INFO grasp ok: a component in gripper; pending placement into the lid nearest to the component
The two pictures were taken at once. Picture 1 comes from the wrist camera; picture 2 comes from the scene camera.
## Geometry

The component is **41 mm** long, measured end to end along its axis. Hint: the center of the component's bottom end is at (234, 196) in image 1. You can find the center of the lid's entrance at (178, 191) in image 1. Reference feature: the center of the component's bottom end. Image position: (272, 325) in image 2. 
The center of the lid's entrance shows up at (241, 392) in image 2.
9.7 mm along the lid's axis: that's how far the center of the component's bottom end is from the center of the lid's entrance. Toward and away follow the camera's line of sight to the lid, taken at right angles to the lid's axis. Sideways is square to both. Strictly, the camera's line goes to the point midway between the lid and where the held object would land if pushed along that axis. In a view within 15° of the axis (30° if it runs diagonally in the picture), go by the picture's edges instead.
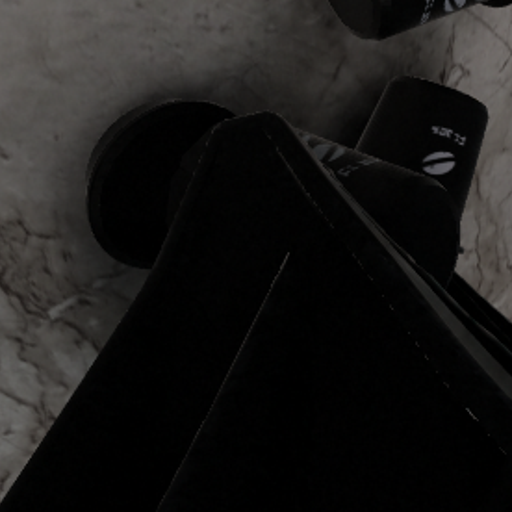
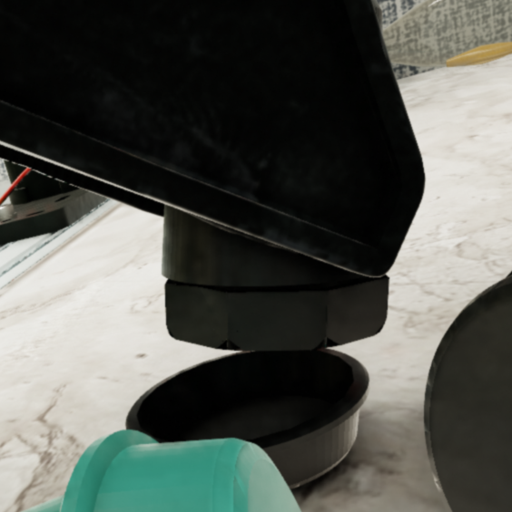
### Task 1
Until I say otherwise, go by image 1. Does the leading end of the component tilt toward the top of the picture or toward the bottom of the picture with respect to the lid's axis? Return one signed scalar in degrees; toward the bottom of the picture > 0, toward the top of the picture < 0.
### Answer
12
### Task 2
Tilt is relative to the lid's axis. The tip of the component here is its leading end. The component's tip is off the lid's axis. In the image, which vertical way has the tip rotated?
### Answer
Down
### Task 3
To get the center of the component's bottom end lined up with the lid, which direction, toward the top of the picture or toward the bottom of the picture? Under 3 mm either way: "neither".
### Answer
down
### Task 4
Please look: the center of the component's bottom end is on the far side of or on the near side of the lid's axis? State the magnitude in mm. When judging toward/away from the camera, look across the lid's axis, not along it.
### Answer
far side, 2.1 mm
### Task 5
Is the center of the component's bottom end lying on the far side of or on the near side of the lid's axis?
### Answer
far side
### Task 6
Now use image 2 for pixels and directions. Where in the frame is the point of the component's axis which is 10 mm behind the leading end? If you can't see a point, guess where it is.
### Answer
(272, 254)
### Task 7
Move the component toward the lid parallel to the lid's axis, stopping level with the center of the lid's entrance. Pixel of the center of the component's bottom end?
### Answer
(284, 386)
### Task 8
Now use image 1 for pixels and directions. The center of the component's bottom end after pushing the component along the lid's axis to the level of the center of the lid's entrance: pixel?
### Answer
(206, 173)
